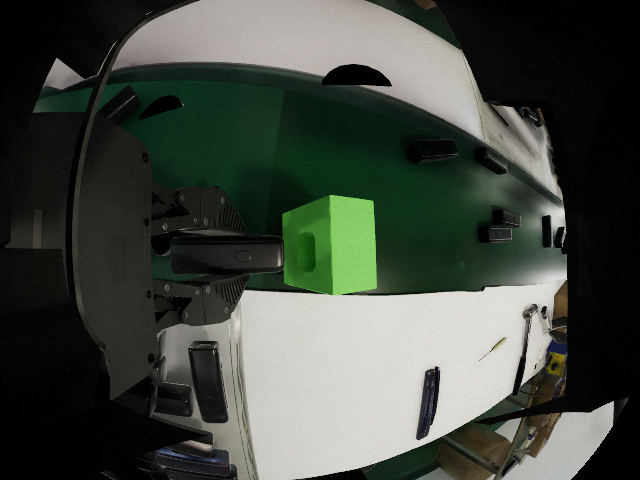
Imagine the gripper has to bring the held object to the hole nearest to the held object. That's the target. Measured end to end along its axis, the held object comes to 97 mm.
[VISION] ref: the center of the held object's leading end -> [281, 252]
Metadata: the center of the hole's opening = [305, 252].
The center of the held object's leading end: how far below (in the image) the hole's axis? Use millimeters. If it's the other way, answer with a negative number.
0
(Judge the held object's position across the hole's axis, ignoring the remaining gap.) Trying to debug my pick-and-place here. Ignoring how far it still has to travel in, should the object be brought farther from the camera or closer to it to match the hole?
Closer
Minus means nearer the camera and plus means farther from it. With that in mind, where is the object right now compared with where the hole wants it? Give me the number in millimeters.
+15 mm
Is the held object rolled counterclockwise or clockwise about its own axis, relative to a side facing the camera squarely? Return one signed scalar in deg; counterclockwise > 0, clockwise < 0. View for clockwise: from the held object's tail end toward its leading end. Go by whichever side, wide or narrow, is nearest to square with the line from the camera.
-6
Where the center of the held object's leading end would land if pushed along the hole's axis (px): [298, 252]
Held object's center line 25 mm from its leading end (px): [254, 253]
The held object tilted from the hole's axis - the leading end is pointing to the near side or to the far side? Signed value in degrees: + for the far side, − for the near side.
-9
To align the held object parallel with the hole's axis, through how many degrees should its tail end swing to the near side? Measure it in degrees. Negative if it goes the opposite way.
9
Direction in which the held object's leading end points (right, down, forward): [0.92, -0.01, 0.39]
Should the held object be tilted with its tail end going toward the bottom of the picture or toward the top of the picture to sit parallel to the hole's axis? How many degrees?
0 degrees
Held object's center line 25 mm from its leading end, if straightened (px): [255, 253]
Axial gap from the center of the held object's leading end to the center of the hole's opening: 17 mm
